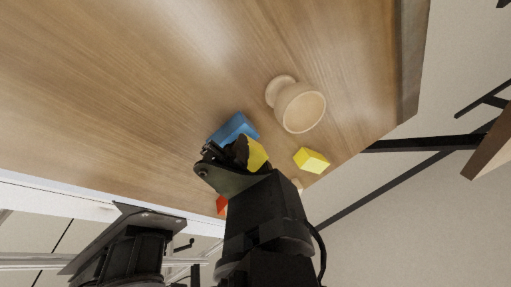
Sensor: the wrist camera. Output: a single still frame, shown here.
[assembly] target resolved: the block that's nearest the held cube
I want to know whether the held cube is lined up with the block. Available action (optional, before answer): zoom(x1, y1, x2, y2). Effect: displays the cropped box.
zoom(200, 70, 330, 200)
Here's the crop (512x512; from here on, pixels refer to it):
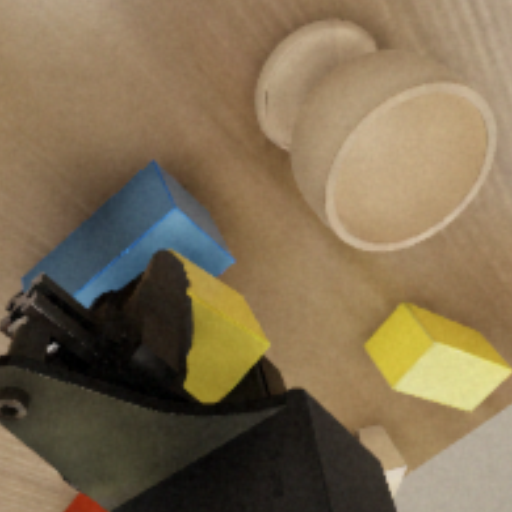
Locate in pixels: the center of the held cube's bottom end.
[178, 309]
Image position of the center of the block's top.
[133, 298]
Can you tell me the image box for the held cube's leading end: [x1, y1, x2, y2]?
[109, 246, 244, 366]
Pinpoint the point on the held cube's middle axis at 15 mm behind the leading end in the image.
[186, 333]
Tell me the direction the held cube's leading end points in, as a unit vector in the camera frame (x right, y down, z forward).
[-0.21, -0.43, 0.88]
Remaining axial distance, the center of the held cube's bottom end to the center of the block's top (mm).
9 mm
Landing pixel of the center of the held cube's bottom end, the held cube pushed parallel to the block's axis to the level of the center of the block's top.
[170, 290]
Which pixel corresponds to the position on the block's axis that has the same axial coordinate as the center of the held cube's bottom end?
[139, 317]
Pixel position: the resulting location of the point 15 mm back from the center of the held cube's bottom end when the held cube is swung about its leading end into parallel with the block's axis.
[191, 342]
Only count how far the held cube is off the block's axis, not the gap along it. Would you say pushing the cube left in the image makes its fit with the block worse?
No
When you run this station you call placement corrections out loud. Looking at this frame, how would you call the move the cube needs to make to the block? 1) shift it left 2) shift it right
1
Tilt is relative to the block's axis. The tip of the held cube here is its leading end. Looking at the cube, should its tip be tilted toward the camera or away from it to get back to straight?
toward
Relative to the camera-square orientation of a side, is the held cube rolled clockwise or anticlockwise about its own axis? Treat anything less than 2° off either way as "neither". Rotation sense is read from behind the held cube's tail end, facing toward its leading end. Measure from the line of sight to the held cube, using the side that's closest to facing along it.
anticlockwise
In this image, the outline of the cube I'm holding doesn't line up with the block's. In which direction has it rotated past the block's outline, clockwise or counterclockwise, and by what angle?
Counterclockwise, 10°.
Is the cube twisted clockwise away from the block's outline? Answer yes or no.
No
